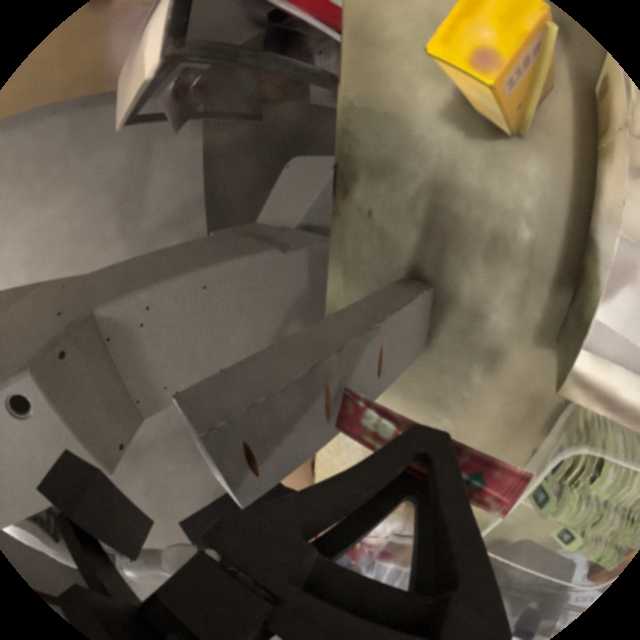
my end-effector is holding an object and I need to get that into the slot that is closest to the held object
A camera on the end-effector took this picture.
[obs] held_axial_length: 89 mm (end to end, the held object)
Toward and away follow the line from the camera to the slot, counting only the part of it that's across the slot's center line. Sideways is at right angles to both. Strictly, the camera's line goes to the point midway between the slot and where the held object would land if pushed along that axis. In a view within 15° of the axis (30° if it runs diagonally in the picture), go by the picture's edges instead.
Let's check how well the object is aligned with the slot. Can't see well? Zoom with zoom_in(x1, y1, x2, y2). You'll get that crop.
zoom_in(300, 280, 520, 500)
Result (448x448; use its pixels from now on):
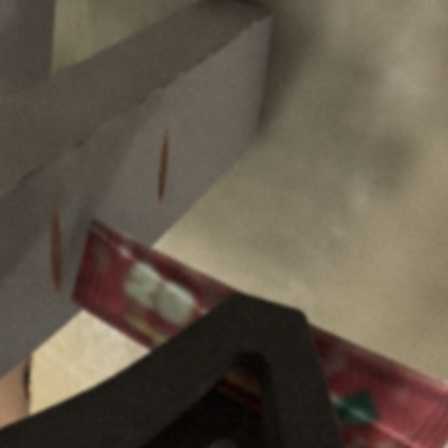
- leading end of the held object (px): [79, 260]
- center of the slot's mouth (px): [56, 254]
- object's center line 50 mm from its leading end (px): [279, 369]
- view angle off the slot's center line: 60°
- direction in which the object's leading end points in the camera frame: [-0.74, -0.29, 0.61]
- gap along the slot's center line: 5.9 mm
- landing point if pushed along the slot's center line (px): [59, 249]
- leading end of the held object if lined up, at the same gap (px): [76, 266]

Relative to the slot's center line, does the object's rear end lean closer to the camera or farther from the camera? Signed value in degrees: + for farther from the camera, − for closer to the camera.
2

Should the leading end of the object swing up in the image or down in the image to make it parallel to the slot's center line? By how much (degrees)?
0°
